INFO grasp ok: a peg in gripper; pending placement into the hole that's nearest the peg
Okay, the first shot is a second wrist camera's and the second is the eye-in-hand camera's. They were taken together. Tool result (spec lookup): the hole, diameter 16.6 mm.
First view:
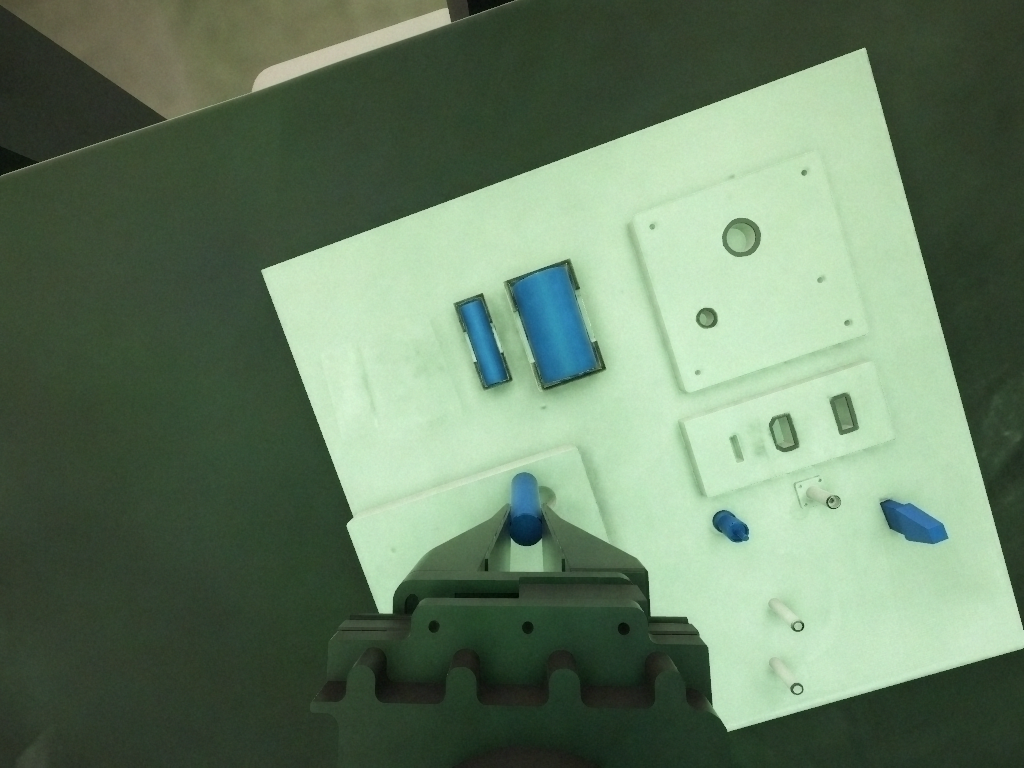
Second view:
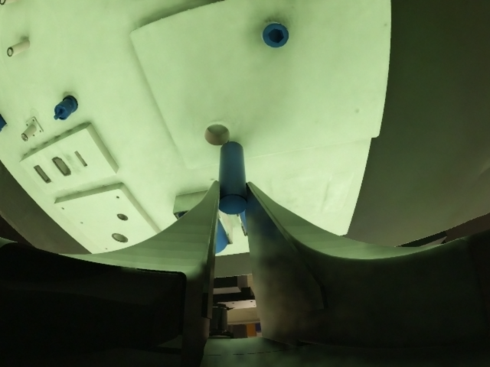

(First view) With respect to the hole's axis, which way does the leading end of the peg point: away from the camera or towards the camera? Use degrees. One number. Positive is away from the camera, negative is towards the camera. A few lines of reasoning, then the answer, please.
Leading end at [524, 484]
50 mm back along its center line: [526, 530]
If it were straight, that would be at [525, 524]
The difference has a component of 5.6 px away from the camera
At about 2.17 px/mm, that's 5.6 / 2.17 = 2.6 mm
Its rear end leans asin(2.6 / 50) = 3° that way, so its leading end points towards the camera
=> -3
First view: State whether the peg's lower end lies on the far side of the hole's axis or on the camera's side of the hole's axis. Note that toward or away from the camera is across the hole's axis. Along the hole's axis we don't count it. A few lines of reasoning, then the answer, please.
The first view: leading end at [524, 484], hole at [542, 499]
The second view: leading end at [231, 150], hole at [217, 135]
Let g be the gap along the axis, d the offset away from the first view's camera, and s the offset to the right in the first view
s ≈ -9.8 mm
In the first view it looks -9.8 mm out along the axis: 0.38 g + 0.92 d + 0.05 s = -9.8
In the second view it looks 9.9 mm out along the axis: 0.54 g - 0.83 d + 0.09 s = 9.9
Solving: g = 2.7 mm, d = -11.2 mm
=> Camera's side
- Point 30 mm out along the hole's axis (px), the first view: [545, 523]
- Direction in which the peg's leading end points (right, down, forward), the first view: [0.02, -0.11, 0.99]
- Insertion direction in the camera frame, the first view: [0.03, -0.06, 1.00]
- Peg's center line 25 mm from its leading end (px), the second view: [232, 174]
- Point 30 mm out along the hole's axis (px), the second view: [214, 164]
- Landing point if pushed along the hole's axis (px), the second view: [231, 148]
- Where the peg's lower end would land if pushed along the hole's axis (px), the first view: [524, 483]
